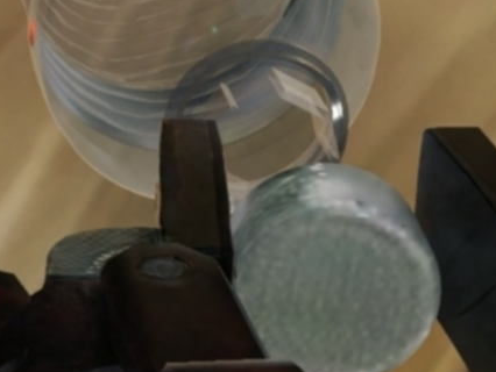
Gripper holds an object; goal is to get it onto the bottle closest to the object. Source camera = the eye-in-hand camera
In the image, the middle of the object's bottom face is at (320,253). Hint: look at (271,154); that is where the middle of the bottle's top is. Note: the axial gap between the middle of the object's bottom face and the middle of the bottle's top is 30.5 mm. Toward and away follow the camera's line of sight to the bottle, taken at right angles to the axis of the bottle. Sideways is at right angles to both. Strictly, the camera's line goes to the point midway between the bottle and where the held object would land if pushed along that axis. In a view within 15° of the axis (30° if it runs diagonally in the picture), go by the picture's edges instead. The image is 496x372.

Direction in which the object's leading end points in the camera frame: [-0.03, -0.35, 0.94]
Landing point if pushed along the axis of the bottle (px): (261,139)
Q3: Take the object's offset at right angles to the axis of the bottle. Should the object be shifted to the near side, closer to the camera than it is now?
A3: No
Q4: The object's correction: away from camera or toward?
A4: Away from the camera.
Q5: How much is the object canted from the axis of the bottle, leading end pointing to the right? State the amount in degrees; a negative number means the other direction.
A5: 6
